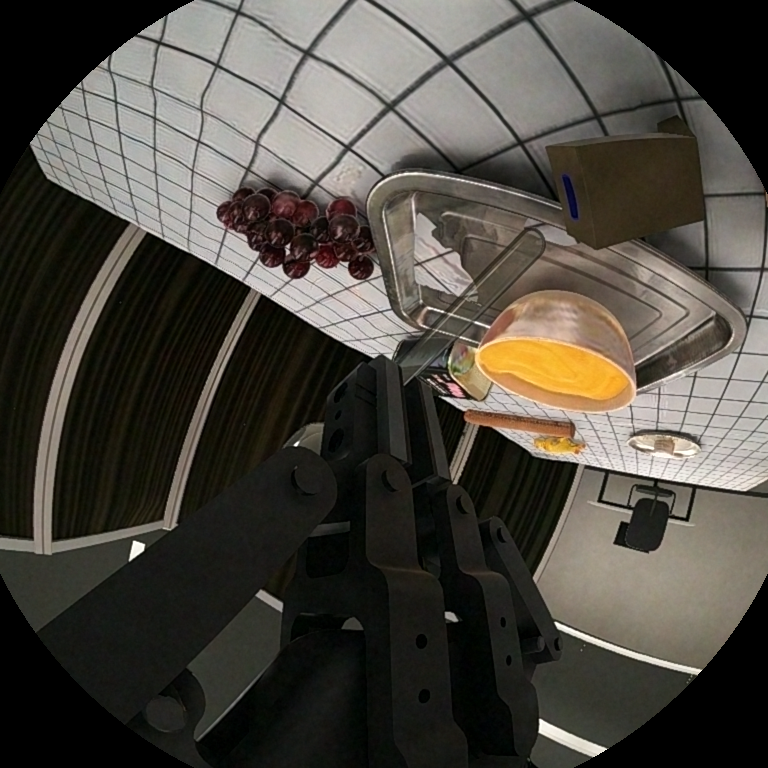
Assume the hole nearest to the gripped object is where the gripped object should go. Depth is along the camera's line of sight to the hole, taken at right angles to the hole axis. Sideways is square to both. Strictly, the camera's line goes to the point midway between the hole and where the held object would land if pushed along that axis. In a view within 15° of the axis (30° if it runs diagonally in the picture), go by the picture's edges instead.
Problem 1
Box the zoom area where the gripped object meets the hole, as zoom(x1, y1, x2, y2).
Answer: zoom(380, 120, 620, 360)
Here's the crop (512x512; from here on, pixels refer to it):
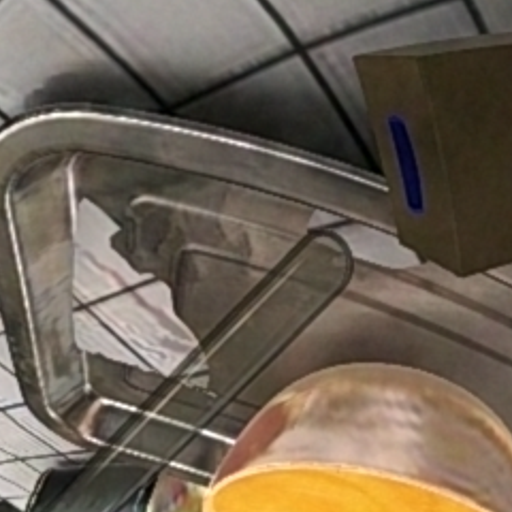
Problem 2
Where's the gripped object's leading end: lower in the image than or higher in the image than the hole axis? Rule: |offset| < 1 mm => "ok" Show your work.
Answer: Leading end at (346, 241), hole at (408, 166)
Gap along the axis ≈ 13.1 mm
Pushed straight in, it lands at (421, 219)
Its miss has a component of 55.0 px down in the image
Scale that way ≈ 7.13 px/mm
Offset = 55.0 / 7.13 = 7.7 mm
So: lower
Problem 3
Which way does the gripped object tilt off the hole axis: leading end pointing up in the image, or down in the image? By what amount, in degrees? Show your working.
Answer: Leading end at (346, 241)
50 mm back along its center line: (104, 486)
If it were straight, that would be at (15, 366)
The difference has a component of 145.9 px down in the image
At about 7.05 px/mm, that's 145.9 / 7.05 = 20.7 mm
Its rear end leans asin(20.7 / 50) = 24° that way, so its leading end points up in the image
So: 24° up
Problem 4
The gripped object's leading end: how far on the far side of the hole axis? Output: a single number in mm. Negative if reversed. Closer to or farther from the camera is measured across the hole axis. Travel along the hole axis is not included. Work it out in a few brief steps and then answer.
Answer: Leading end at (346, 241), hole at (408, 166)
Gap along the axis ≈ 13.1 mm
Pushed straight in, it lands at (421, 219)
Its miss has a component of 6.2 px away from the camera
Scale that way ≈ 3.27 px/mm
Offset = 6.2 / 3.27 = 1.9 mm
So: 1.9
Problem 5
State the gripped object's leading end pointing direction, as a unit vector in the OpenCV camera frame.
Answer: [0.64, -0.65, -0.40]
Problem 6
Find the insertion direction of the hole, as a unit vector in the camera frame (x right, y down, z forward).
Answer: [0.90, -0.33, -0.28]
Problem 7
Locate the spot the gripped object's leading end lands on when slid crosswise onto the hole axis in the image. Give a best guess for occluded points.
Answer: (331, 187)
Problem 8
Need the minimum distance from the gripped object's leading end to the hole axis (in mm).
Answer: 7.9
